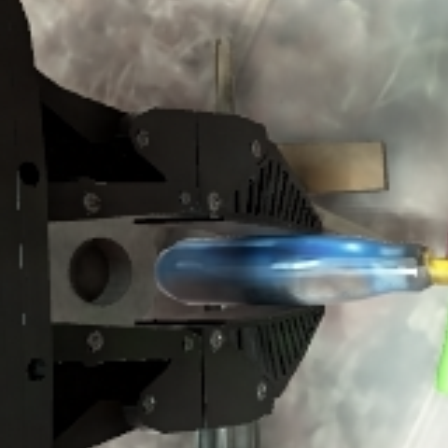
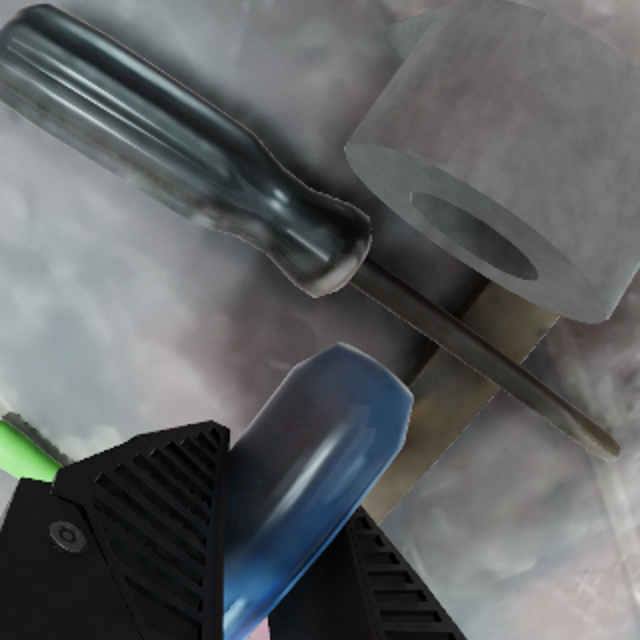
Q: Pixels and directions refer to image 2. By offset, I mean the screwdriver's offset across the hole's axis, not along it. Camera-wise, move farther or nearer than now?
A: Nearer
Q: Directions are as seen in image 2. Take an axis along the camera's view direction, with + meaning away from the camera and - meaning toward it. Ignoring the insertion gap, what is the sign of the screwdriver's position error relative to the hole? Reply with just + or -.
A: +
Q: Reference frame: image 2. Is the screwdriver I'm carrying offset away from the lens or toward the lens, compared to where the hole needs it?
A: It's offset away from the lens.
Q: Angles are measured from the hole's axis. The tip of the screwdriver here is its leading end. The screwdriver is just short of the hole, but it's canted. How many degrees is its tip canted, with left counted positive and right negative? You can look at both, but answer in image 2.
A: -3°
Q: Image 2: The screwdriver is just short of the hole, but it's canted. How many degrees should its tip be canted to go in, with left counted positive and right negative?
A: +3°
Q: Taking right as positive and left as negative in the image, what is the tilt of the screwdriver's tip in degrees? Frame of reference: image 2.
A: 3°
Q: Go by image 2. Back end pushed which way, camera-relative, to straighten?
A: Toward the camera.
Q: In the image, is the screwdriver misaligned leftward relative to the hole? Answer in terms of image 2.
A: Yes
